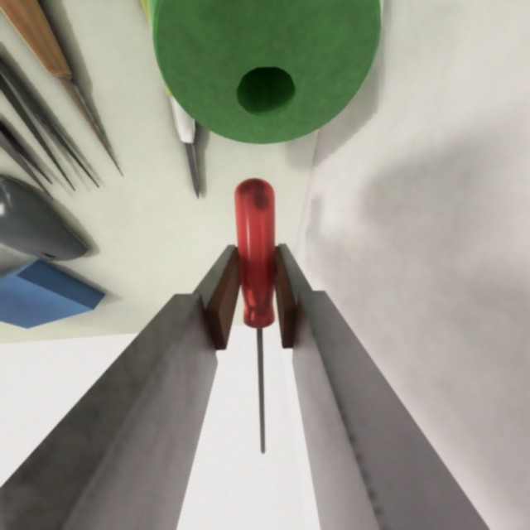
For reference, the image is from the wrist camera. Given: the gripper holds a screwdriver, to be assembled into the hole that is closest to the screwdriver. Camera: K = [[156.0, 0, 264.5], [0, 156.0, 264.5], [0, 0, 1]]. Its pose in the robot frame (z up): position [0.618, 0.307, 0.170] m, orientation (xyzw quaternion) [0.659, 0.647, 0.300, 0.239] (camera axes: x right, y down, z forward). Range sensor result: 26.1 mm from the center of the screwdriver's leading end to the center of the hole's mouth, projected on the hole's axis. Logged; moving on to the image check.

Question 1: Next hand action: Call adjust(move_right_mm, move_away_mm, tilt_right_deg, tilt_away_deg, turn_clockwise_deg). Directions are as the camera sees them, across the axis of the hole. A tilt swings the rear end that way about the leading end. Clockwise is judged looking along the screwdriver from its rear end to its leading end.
adjust(5.7, -4.8, 1, 0, 0)
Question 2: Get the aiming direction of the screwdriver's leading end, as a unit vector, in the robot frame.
[-0.85, 0.01, -0.52]
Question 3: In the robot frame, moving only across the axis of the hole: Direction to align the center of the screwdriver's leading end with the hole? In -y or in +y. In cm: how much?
+y, 0.5 cm
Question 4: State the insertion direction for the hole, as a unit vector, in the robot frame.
[-0.85, 0.00, -0.53]
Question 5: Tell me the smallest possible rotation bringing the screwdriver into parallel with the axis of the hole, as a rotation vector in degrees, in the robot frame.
[0, 0, 1]
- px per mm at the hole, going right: 2.8
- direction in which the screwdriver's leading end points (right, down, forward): [-0.02, -0.97, -0.23]
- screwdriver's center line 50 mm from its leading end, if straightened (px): x=258, y=288
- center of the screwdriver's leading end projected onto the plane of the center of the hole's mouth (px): x=251, y=106
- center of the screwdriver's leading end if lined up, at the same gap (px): x=267, y=175
